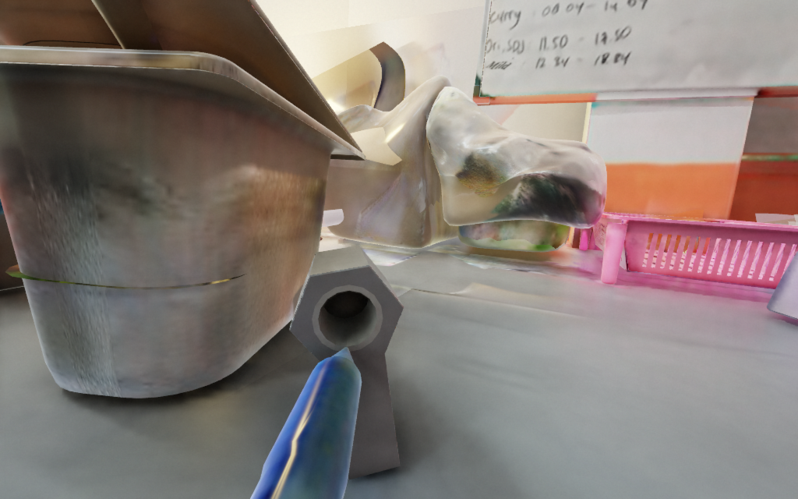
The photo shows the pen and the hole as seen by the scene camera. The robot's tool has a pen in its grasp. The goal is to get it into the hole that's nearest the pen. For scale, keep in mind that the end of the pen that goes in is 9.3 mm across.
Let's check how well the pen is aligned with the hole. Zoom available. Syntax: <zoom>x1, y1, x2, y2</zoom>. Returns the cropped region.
<zoom>220, 260, 420, 460</zoom>
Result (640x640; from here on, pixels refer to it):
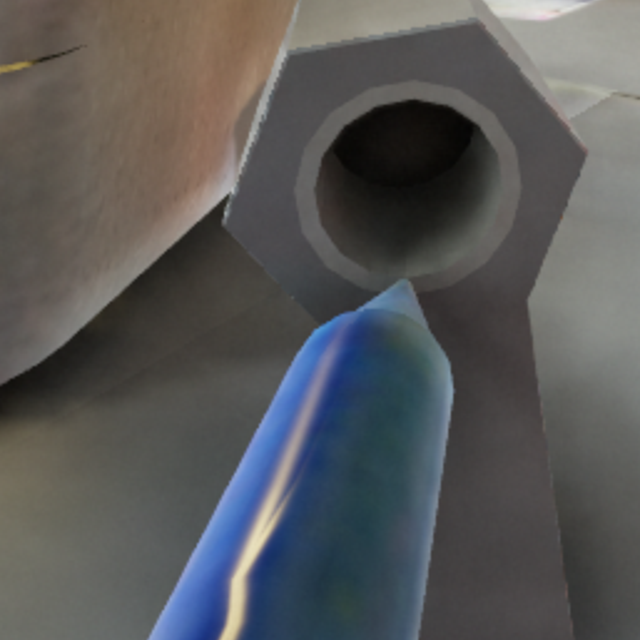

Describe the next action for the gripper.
Tilt the pen's back end 7° right and 8° farther from the camera, pivoting on its leading end. Shift the pen 7.0 mm closer to the camera. Then guide it straight in.
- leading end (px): (404, 287)
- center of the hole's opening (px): (410, 189)
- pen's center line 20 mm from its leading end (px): (368, 403)
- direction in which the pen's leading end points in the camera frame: [-0.05, -0.04, 1.00]
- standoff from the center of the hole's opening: 1.2 mm
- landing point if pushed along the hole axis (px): (403, 280)
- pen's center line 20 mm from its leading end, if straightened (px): (418, 443)
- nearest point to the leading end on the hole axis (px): (411, 195)
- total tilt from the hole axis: 11°
